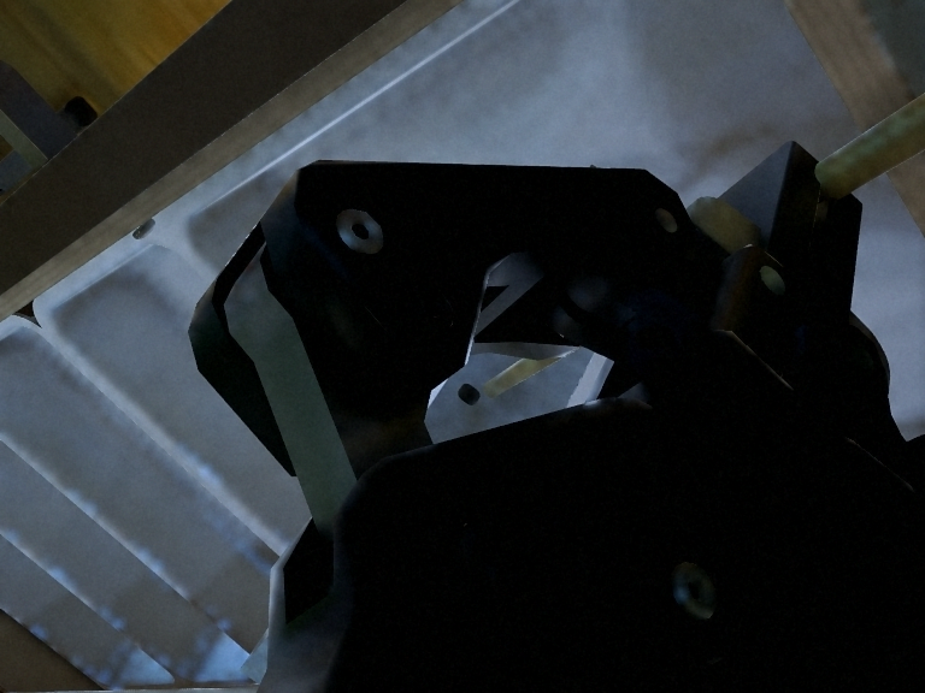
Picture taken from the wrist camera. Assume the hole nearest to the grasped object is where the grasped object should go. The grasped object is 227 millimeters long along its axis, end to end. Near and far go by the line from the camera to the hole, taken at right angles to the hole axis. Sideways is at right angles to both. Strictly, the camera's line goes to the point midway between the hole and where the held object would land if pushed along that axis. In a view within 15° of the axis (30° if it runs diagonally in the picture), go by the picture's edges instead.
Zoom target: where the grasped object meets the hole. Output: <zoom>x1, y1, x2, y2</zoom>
<zoom>420, 320, 550, 450</zoom>
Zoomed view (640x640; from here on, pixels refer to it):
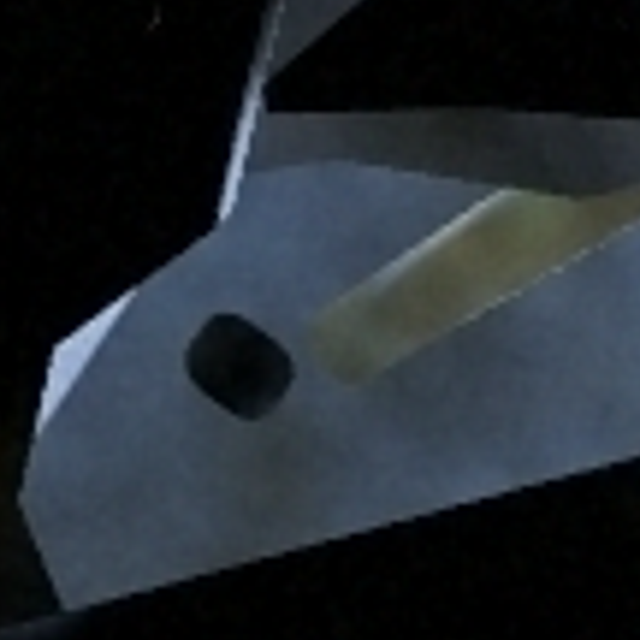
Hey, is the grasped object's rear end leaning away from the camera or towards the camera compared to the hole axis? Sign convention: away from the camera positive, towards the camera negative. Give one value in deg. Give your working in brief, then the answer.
If it were straight, the grasped object would be seen about 39° from end-on
It's seen about 34° from end-on
Its rear end leans 39 - 34 = 5° towards the camera, so its leading end points away from the camera
So: -5
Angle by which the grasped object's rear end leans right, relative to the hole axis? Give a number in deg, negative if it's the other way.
10
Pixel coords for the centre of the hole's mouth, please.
[239, 366]
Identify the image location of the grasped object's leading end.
[344, 343]
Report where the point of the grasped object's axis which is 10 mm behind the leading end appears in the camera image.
[439, 284]
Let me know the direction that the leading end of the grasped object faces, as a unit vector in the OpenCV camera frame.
[-0.46, 0.33, 0.83]
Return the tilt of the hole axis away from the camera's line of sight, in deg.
38
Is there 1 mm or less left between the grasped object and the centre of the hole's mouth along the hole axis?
No
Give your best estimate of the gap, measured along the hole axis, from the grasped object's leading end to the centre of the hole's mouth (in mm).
4.5
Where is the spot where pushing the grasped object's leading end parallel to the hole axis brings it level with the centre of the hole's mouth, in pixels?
[309, 383]
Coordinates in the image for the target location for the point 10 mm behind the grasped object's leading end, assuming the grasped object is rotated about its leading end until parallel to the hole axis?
[426, 249]
